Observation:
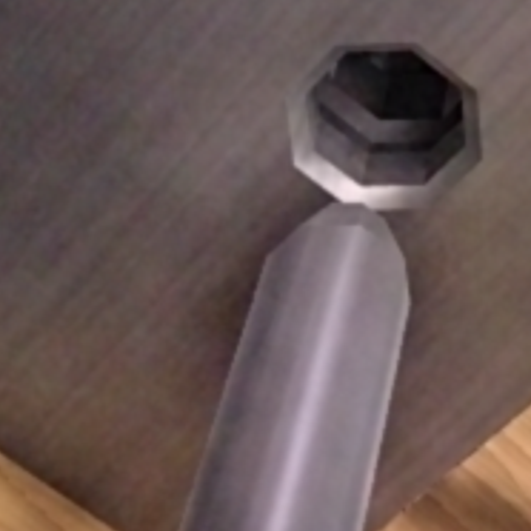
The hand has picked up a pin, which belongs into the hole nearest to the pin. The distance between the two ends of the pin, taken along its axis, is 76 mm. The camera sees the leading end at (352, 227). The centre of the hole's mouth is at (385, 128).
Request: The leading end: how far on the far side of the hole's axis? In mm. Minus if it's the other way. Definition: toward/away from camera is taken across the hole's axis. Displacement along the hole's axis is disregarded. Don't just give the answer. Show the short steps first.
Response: Leading end at (352, 227), hole at (385, 128)
Gap along the axis ≈ 1.3 mm
Pushed straight in, it lands at (354, 216)
Its miss has a component of 92.6 px to the far side
Scale that way ≈ 14.22 px/mm
Offset = 92.6 / 14.22 = 6.5 mm
Answer: 6.5

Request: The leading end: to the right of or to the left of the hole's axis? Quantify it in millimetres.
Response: 0.7 mm left

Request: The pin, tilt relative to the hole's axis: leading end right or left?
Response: Right

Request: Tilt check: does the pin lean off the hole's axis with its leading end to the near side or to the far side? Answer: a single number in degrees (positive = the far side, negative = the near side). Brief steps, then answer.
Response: If it were straight, the pin would be seen about 34° from end-on
It's seen about 38° from end-on
Its back end leans 38 - 34 = 4° to the far side, so its leading end points to the near side
Answer: -4
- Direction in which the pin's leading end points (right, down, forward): [0.18, -0.55, 0.82]
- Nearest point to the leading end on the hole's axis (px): (382, 139)
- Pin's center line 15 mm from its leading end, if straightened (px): (319, 384)
